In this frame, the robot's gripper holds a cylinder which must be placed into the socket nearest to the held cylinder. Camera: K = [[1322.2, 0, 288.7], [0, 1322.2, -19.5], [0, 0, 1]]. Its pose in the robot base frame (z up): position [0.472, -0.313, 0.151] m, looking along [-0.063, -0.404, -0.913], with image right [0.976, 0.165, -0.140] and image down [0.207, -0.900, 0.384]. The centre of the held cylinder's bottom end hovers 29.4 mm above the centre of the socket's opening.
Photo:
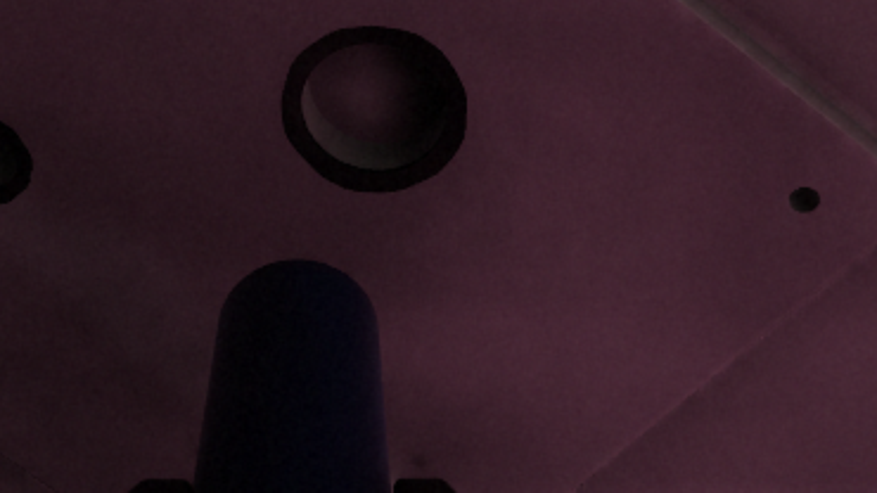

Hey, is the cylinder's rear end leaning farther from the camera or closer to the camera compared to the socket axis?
Closer
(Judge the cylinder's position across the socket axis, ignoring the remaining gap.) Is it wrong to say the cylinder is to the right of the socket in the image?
Yes
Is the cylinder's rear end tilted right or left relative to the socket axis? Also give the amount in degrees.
Right, 5°
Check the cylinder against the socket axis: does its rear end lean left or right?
Right
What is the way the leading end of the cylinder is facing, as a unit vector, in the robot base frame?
[-0.09, -0.16, -0.98]
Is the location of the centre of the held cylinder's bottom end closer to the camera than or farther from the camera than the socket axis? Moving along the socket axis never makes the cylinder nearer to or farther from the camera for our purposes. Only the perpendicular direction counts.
Farther
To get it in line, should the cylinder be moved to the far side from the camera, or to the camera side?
To the camera side, 10.1 mm.
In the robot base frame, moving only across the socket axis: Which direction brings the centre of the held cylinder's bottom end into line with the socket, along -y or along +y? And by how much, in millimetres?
+y, 10.2 mm
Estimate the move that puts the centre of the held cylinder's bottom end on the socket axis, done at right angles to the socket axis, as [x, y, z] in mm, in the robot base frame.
[3.2, 10.2, 0.0]
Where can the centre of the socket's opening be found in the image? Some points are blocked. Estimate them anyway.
(373, 109)
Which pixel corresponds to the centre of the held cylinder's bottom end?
(298, 330)
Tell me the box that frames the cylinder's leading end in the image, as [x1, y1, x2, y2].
[217, 256, 378, 401]
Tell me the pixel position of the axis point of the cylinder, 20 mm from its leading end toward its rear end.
(294, 449)
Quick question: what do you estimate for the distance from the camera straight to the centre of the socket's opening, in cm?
15.5 cm
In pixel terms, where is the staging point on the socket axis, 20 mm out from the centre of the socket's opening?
(357, 201)
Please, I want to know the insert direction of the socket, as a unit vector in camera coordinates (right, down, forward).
[0.14, -0.38, 0.91]
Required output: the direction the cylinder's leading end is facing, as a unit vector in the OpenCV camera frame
[0.02, -0.25, 0.97]
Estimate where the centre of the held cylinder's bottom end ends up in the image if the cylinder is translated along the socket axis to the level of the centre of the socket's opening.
(331, 177)
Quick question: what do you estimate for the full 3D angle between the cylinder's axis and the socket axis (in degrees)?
11°
